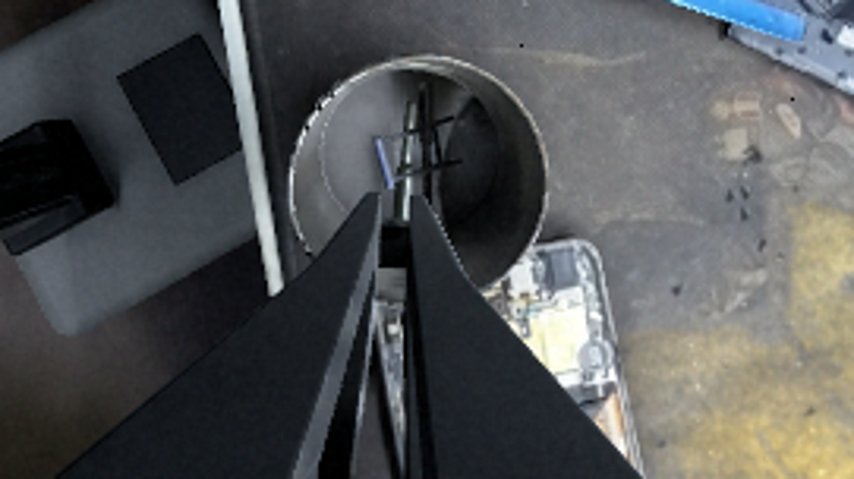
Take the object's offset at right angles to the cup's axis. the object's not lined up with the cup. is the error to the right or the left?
to the left

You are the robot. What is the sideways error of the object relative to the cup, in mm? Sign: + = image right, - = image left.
-5.7 mm

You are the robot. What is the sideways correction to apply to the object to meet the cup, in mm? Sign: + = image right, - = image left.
+5.7 mm

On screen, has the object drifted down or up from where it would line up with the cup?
Down

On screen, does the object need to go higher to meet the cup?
Yes
